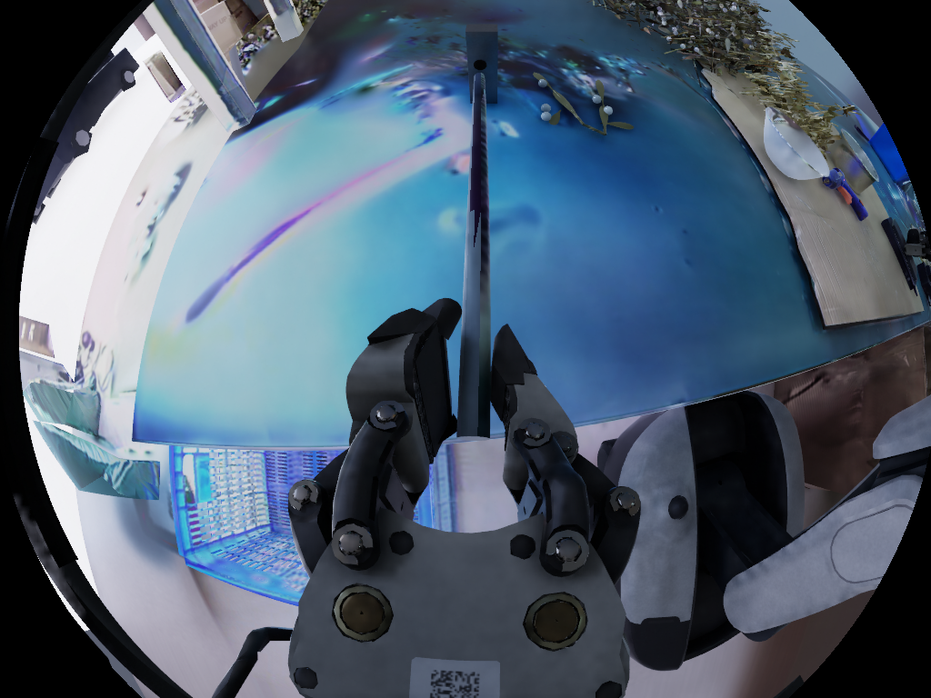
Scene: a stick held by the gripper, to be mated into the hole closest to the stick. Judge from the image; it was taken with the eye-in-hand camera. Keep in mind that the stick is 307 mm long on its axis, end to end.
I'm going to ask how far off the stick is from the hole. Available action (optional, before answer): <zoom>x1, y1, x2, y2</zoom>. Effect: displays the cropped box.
<zoom>450, 10, 550, 110</zoom>
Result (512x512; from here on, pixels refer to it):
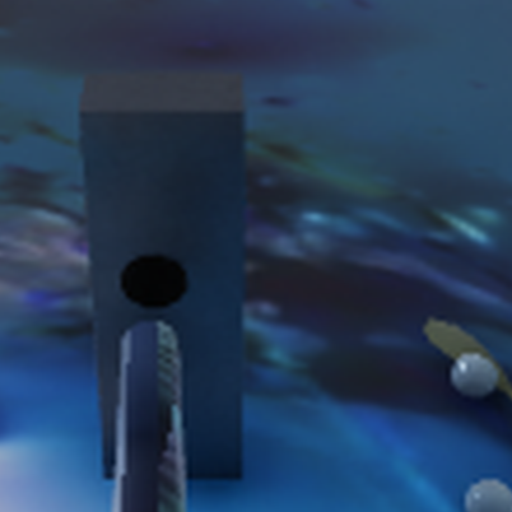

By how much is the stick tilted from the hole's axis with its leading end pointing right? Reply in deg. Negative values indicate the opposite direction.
-1

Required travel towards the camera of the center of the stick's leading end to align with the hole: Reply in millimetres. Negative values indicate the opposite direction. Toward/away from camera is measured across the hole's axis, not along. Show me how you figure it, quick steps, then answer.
Leading end at (150, 345), hole at (154, 281)
Gap along the axis ≈ 13.5 mm
Pushed straight in, it lands at (152, 313)
Its miss has a component of 32.1 px farther from the camera
Scale that way ≈ 4.24 px/mm
Offset = 32.1 / 4.24 = 7.6 mm
Answer: 7.6

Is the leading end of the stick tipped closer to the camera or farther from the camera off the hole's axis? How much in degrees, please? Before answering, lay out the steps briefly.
If it were straight, the stick would be seen about 29° from end-on
It's seen about 19° from end-on
Its tail end leans 29 - 19 = 10° closer to the camera, so its leading end points farther from the camera
Answer: farther, 10 degrees

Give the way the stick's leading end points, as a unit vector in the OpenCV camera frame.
[0.03, -0.92, 0.40]

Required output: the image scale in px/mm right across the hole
5.5

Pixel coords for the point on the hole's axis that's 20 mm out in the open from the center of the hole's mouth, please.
(151, 327)

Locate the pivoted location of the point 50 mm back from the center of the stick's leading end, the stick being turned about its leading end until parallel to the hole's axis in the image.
(142, 481)
